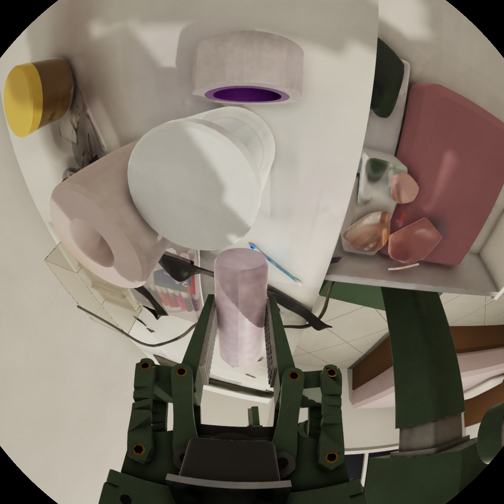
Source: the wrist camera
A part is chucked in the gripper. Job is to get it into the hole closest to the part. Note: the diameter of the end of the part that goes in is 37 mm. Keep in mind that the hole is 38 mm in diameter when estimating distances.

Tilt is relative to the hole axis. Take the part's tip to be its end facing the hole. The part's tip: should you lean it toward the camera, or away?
toward
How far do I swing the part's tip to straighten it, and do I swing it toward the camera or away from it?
4°, toward the camera
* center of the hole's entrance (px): (247, 95)
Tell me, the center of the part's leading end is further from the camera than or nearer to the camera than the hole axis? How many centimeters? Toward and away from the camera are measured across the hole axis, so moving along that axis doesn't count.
Hard to tell from this view: somewhere between 0.70 cm nearer and 0.50 cm further. A closer look or another angle would help.
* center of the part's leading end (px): (241, 257)
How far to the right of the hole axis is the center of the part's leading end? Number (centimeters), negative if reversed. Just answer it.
-0.08
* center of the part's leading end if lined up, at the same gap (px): (242, 254)
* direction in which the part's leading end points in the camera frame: [0.04, -0.91, -0.42]
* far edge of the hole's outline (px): (246, 101)
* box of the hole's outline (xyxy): [212, 87, 281, 101]
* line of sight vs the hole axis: 78°
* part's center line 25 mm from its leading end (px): (240, 288)
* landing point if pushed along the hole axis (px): (245, 94)
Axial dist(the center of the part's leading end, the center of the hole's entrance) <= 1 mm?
no
